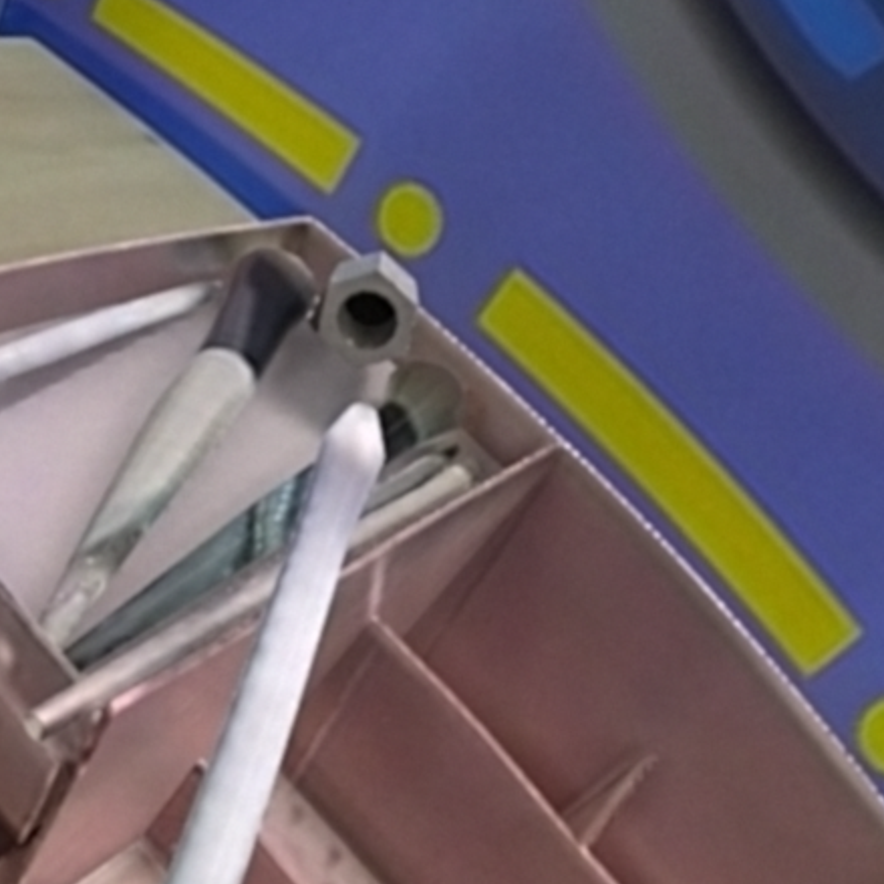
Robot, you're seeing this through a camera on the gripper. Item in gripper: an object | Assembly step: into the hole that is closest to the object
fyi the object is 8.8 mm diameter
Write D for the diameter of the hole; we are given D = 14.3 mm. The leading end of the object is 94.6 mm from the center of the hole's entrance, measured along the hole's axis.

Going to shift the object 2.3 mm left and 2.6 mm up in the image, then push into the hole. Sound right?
Not yet. That move goes the wrong way. Swing the object's rear end 9° right and 26° up in the image, pivoting on its leading end. Shift the object 2.3 mm left and 2.6 mm down in the image. Then guide it straight in.
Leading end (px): (363, 414)
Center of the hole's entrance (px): (367, 320)
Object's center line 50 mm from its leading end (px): (259, 717)
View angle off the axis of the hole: 10°
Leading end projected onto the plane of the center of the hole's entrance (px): (377, 310)
